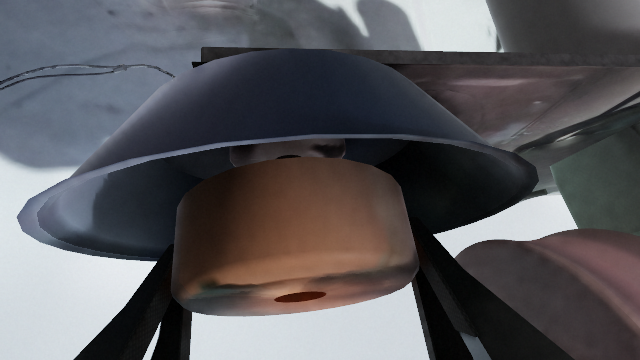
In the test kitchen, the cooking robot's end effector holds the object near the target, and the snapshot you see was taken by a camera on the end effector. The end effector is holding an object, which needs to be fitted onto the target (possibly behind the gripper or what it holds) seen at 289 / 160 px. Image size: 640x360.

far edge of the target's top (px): (290, 179)
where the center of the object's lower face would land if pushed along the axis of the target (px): (288, 155)
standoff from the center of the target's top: 27.5 mm

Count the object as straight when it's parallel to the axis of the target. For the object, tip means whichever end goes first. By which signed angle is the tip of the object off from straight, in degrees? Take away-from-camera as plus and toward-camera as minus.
+9°

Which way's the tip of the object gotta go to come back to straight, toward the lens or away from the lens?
Toward
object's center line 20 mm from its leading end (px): (297, 261)
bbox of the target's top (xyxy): [232, 135, 344, 179]
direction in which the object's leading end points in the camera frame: [-0.12, -0.88, 0.46]
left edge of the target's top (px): (232, 165)
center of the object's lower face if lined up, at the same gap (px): (293, 218)
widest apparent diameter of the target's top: 112 px
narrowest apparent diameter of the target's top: 43 px

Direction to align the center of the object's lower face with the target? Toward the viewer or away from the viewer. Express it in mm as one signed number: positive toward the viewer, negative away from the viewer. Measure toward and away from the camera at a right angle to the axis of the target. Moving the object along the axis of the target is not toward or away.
-6.8

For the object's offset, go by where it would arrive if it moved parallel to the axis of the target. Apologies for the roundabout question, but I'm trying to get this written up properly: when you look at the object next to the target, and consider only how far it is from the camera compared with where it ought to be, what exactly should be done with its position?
Move it farther from the camera
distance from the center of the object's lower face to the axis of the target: 6.8 mm
